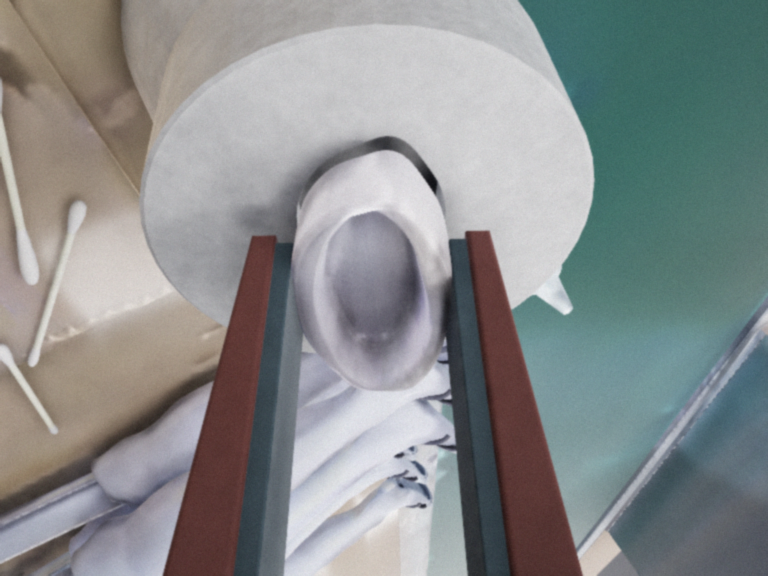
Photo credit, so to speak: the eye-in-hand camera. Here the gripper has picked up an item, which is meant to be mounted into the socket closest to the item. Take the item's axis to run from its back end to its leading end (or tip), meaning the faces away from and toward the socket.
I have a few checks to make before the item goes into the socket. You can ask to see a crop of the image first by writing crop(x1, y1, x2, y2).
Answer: crop(230, 0, 610, 380)
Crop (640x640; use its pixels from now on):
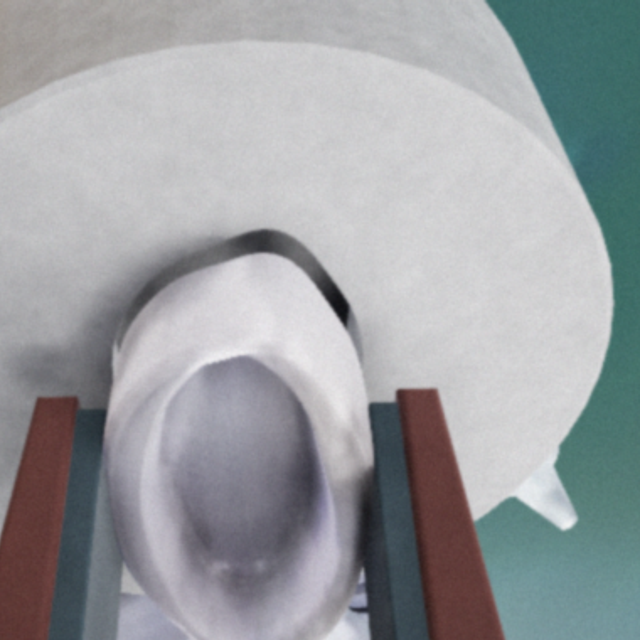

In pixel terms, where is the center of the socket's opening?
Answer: [240, 396]

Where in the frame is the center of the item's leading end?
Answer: [240, 420]

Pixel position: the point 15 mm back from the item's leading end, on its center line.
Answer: [240, 521]

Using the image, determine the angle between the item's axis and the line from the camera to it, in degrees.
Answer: 45 degrees

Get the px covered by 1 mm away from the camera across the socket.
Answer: 5.8

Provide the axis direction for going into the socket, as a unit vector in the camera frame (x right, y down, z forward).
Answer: [-0.09, -0.77, 0.63]

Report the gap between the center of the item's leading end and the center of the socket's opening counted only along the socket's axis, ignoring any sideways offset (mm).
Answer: 5.7 mm

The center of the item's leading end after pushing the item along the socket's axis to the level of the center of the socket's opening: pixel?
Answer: [236, 384]

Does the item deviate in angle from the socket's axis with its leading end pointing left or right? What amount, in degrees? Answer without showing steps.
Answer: Right, 5 degrees

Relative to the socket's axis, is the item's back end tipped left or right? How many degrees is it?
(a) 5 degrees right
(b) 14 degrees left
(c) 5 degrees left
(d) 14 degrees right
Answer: c

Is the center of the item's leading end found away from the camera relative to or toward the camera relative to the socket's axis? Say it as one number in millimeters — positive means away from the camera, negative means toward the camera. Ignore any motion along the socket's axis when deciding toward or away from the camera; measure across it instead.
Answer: -2.0

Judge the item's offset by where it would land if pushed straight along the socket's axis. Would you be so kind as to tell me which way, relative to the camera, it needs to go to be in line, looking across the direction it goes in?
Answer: Away from the camera

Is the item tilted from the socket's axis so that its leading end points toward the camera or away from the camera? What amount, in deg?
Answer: Away, 2 degrees
